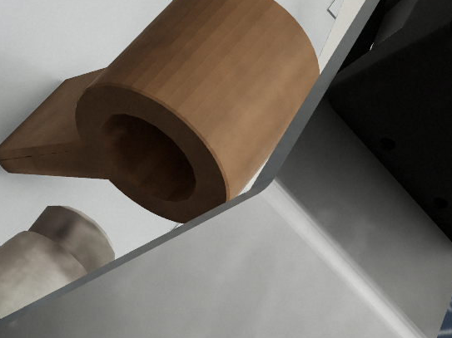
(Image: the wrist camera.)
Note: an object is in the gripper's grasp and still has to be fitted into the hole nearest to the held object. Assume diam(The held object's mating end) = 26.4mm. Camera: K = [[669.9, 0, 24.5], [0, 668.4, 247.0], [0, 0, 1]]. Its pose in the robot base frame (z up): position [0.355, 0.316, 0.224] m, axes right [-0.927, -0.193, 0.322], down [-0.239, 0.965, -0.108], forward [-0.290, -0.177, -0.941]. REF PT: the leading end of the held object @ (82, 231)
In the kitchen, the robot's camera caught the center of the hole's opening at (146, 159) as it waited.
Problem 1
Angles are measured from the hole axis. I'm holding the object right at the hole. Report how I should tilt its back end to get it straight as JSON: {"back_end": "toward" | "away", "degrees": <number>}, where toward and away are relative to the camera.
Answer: {"back_end": "away", "degrees": 3}
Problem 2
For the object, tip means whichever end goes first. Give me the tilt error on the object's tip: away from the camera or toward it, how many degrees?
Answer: Away from the camera, 3°
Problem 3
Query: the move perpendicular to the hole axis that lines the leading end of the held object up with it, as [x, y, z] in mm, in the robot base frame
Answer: [3.0, -1.8, 14.8]
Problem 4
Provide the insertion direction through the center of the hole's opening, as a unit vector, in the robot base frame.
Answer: [-0.52, -0.86, 0.00]
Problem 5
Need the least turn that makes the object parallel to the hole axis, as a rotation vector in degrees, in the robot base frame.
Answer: [-3, 2, -1]
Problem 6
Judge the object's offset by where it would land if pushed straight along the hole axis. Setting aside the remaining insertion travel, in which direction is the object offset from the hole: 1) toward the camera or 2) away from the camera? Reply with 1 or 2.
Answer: 2
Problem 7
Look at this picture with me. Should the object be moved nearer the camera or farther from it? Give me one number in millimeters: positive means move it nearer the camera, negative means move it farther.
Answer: +15.2 mm
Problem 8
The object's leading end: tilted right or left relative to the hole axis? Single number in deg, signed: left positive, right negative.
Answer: 2
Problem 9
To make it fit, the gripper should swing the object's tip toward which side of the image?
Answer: Right
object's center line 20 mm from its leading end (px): (35, 288)
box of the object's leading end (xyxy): [49, 201, 117, 261]
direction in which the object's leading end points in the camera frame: [0.61, -0.71, 0.36]
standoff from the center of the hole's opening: 18.9 mm
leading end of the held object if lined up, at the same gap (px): (98, 213)
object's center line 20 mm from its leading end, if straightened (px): (32, 288)
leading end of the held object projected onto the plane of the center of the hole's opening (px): (127, 182)
